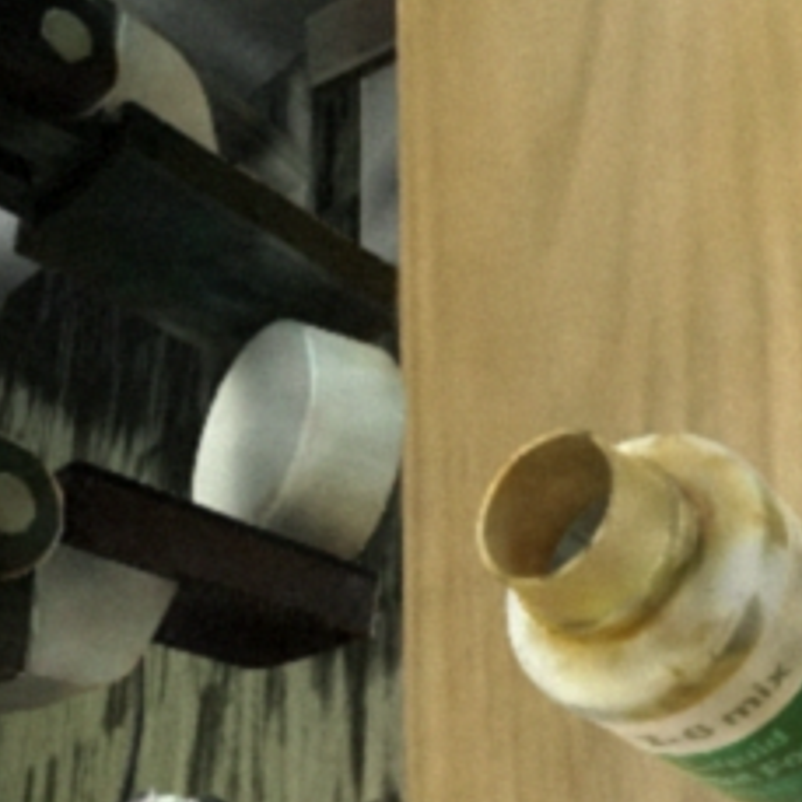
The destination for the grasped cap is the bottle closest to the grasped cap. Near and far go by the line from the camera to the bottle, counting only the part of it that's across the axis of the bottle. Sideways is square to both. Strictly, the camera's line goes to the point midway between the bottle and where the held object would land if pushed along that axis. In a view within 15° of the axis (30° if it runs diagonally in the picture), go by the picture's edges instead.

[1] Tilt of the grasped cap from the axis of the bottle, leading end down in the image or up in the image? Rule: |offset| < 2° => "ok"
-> up
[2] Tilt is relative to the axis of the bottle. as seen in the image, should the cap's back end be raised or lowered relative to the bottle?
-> it should be raised.
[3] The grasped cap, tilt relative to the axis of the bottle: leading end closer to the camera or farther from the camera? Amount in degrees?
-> closer, 9°
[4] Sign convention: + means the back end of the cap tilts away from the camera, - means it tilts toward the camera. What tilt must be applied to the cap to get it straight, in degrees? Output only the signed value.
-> -9
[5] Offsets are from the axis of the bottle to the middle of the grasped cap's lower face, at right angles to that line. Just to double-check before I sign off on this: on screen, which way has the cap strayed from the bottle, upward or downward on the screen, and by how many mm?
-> Downward, 10.3 mm
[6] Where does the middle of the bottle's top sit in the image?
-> (544, 505)
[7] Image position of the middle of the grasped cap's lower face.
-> (338, 469)
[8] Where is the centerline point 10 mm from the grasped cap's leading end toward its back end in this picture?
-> (258, 441)
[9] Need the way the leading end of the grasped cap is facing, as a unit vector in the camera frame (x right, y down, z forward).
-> [0.82, 0.21, 0.53]
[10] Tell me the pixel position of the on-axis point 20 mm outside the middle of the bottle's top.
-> (446, 433)
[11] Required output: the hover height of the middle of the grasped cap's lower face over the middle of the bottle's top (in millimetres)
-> 31.7 mm
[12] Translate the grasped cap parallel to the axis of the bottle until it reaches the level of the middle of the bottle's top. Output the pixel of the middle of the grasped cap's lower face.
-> (508, 579)
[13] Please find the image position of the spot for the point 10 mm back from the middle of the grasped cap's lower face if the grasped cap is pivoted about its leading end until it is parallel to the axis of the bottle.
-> (273, 427)
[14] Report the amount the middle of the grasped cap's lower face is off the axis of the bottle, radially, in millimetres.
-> 10.6 mm
